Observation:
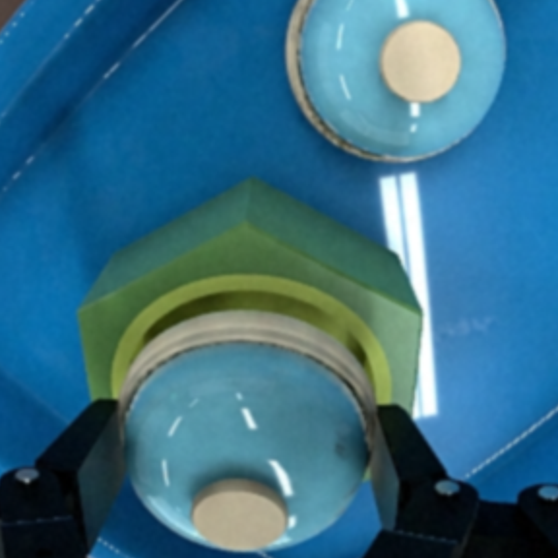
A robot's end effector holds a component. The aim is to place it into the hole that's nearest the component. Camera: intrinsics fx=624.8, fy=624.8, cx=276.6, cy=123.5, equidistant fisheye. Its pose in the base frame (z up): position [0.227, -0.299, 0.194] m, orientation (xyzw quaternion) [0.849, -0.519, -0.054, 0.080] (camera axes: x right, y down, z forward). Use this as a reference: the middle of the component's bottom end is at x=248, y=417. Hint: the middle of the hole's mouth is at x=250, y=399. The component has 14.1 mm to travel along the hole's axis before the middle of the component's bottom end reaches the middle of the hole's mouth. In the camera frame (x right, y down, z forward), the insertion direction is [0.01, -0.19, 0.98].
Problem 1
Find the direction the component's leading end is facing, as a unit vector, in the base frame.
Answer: [0.00, 0.00, -1.00]
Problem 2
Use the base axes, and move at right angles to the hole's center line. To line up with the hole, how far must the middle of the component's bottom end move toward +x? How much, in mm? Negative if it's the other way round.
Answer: -4.1
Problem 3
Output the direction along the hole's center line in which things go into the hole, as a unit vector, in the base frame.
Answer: [0.00, 0.00, -1.00]
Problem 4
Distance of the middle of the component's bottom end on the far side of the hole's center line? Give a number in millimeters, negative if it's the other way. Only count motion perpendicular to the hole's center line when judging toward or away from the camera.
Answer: -4.5
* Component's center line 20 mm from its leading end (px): x=243, y=466
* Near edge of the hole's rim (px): x=259, y=290
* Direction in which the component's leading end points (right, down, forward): [0.01, -0.19, 0.98]
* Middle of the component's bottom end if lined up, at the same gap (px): x=247, y=429
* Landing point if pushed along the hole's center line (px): x=250, y=387
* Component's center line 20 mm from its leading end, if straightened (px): x=243, y=466
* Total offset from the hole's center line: 4.5 mm
